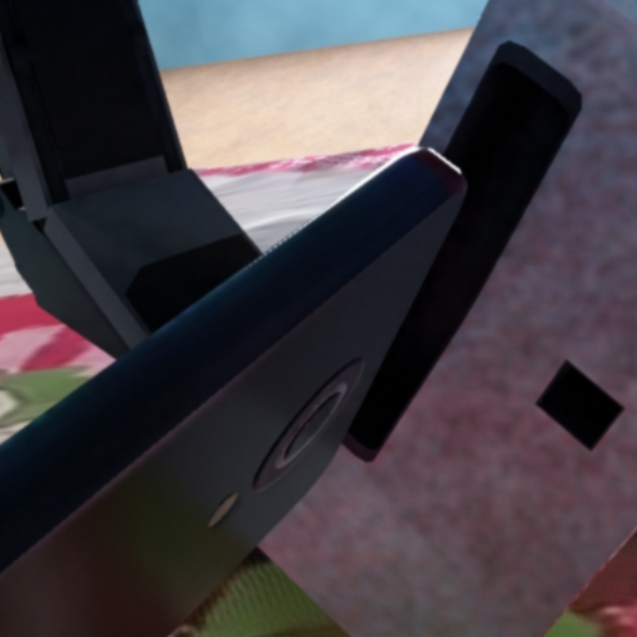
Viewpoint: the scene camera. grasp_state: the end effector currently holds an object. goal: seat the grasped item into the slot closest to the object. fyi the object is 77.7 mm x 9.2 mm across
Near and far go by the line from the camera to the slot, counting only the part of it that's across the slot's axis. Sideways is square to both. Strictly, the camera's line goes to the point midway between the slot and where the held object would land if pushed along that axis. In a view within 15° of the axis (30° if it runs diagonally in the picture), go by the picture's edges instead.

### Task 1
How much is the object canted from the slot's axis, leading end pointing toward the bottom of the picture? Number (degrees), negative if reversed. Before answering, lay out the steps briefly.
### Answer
Leading end at (376, 320)
50 mm back along its center line: (119, 553)
If it were straight, that would be at (110, 522)
The difference has a component of 30.4 px toward the bottom of the picture
At about 8.83 px/mm, that's 30.4 / 8.83 = 3.4 mm
Its back end leans asin(3.4 / 50) = 4° that way, so its leading end points toward the top of the picture
Answer: -4
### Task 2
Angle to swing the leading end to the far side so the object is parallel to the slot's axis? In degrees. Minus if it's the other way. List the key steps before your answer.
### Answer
If it were straight, the object would be seen about 48° from end-on
It's seen about 51° from end-on
Its back end leans 51 - 48 = 3° to the far side, so its leading end points to the near side
Answer: +3
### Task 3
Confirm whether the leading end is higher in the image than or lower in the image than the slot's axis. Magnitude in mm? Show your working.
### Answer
Leading end at (376, 320), slot at (430, 281)
Gap along the axis ≈ 14.7 mm
Pushed straight in, it lands at (430, 279)
Its miss has a component of 1.2 px toward the top of the picture
Scale that way ≈ 6.17 px/mm
Offset = 1.2 / 6.17 = 0.2 mm
Answer: 0.2 mm higher
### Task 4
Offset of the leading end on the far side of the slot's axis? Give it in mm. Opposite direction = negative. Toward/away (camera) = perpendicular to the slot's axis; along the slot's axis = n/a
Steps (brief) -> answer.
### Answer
Leading end at (376, 320), slot at (430, 281)
Gap along the axis ≈ 14.7 mm
Pushed straight in, it lands at (430, 279)
Its miss has a component of 1.3 px to the near side
Scale that way ≈ 4.48 px/mm
Offset = 1.3 / 4.48 = 0.3 mm
Answer: -0.3
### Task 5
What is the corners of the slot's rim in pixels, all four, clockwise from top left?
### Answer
(498, 54), (580, 116), (377, 459), (317, 405)
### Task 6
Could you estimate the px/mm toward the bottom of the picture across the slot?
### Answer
6.2
